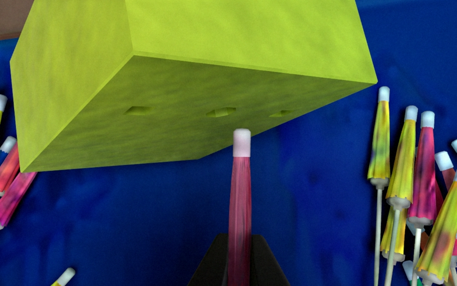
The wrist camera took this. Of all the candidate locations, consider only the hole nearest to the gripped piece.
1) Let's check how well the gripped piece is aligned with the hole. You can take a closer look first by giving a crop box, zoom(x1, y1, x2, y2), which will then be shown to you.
zoom(150, 60, 320, 230)
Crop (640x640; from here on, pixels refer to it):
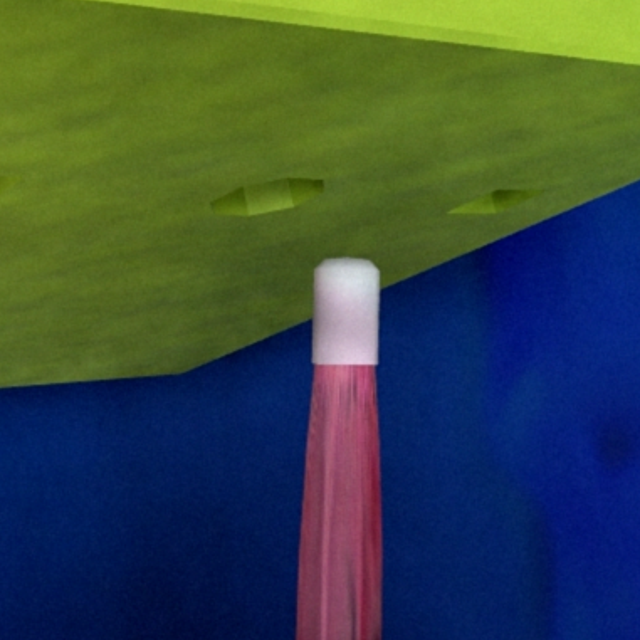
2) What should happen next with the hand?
Swing the gripped piece's back end 13 degrees right and 10 degrees toward the camera, pivoting on its leading end. Shift the gripped piece 5.2 mm left and 2.1 mm away from the camera. Then push it straight in.
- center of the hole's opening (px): (267, 197)
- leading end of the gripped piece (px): (347, 257)
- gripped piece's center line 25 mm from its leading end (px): (339, 578)
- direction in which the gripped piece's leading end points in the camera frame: [0.02, -1.00, 0.01]
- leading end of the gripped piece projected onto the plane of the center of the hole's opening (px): (330, 177)
